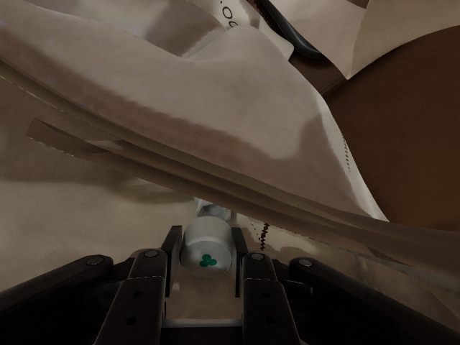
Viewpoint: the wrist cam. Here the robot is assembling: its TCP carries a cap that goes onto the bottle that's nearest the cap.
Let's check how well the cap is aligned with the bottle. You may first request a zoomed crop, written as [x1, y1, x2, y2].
[160, 180, 270, 290]
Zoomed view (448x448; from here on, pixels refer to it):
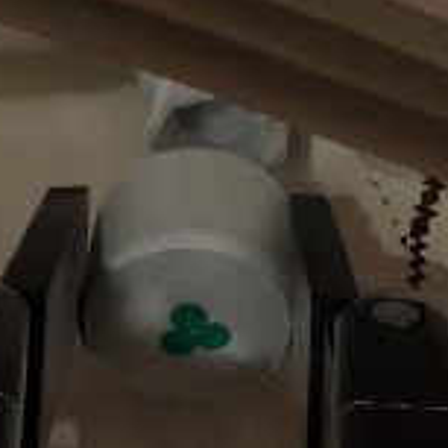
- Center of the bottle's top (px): [214, 150]
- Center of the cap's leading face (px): [196, 228]
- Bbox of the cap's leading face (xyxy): [97, 147, 294, 301]
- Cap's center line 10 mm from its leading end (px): [192, 277]
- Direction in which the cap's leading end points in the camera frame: [-0.03, -0.42, 0.90]
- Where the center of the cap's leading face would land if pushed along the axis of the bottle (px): [210, 148]
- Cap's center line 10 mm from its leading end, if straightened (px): [187, 278]
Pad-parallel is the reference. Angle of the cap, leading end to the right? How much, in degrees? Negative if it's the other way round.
1
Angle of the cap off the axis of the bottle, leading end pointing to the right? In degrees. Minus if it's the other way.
-4
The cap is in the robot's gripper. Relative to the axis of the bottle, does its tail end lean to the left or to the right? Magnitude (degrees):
4° right
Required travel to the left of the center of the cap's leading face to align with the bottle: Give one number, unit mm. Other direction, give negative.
-1
